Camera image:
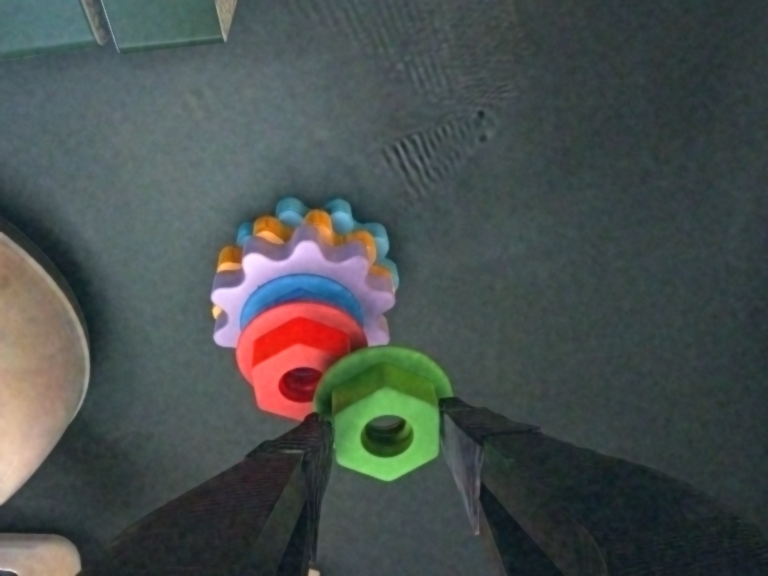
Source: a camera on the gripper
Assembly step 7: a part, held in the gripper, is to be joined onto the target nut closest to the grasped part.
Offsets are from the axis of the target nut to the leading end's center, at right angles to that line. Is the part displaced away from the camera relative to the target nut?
Yes
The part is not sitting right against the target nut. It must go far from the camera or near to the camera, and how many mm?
Near to the camera, by 3.3 mm.
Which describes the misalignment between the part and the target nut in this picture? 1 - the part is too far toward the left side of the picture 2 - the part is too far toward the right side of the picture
2
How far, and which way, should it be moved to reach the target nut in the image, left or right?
19.4 mm left
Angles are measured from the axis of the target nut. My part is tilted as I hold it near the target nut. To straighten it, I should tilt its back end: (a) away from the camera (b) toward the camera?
a
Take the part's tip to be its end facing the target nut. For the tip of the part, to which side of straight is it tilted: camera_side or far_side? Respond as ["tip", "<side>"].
["tip", "far_side"]
